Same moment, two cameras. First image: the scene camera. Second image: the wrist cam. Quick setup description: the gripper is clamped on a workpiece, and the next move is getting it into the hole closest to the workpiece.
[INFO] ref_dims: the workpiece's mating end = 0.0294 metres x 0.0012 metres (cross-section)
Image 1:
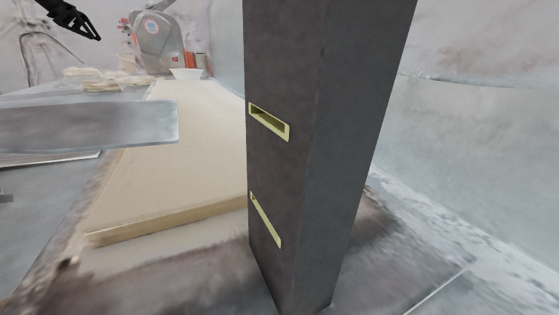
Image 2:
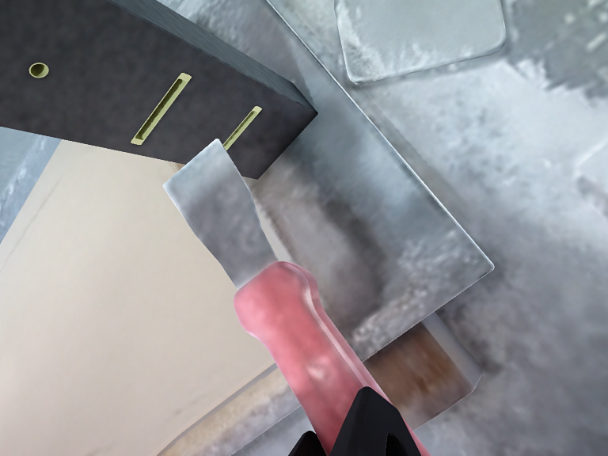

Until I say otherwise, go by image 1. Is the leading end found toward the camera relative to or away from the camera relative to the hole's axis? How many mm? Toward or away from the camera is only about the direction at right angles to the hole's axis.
0 mm

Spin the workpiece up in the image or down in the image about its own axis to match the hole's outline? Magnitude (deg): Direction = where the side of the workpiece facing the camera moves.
11.3° up

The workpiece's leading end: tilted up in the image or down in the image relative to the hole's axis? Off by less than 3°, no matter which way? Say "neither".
neither
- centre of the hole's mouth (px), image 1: x=264, y=118
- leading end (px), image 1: x=178, y=117
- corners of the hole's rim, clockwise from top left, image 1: x=250, y=103, x=285, y=124, x=284, y=138, x=250, y=114
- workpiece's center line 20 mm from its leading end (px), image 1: x=100, y=122
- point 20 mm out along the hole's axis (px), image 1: x=211, y=122
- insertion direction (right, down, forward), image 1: [0.89, -0.16, 0.42]
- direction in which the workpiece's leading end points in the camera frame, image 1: [0.90, -0.15, 0.41]
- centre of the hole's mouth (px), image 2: x=160, y=110
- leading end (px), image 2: x=189, y=161
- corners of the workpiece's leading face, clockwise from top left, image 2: x=162, y=184, x=215, y=136, x=217, y=137, x=164, y=185
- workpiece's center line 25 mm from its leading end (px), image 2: x=220, y=210
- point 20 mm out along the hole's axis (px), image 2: x=182, y=144
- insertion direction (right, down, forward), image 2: [-0.56, -0.76, 0.33]
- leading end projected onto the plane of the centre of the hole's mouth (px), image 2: x=154, y=109
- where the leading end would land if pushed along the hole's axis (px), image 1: x=264, y=111
